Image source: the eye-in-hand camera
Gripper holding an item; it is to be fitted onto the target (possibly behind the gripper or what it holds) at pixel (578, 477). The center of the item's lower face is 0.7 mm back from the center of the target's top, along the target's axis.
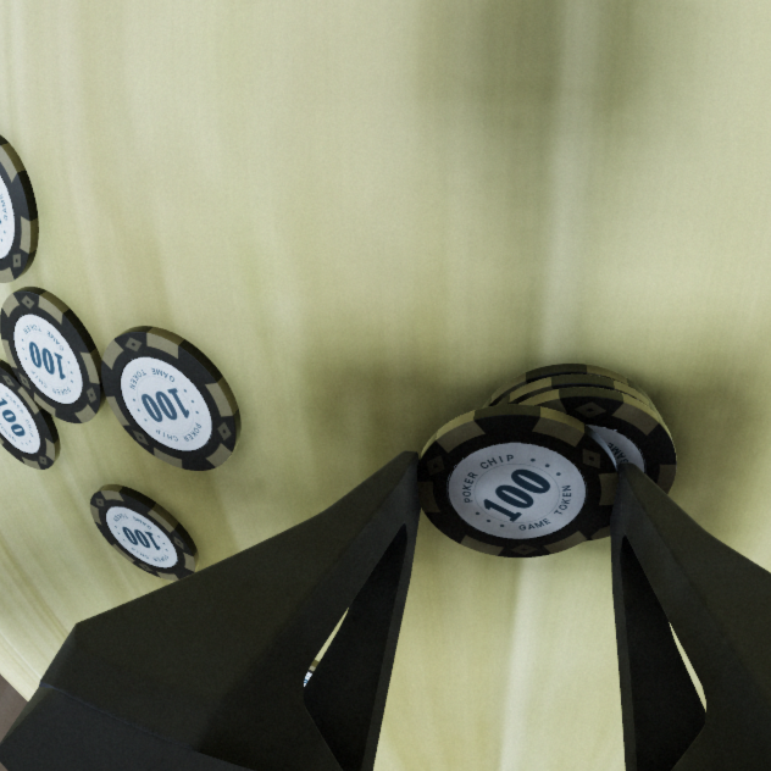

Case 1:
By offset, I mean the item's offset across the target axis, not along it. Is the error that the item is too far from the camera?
Yes
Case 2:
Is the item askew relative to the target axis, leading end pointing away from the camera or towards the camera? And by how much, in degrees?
towards, 0.5 degrees
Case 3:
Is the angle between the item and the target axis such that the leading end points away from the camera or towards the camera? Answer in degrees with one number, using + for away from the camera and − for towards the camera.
-0.5
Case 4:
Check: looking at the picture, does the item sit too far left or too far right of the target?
Too far left
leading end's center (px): x=517, y=483
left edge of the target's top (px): x=476, y=479
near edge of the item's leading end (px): x=512, y=403
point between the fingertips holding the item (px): x=517, y=482
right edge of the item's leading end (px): x=617, y=480
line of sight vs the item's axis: 43.6 degrees
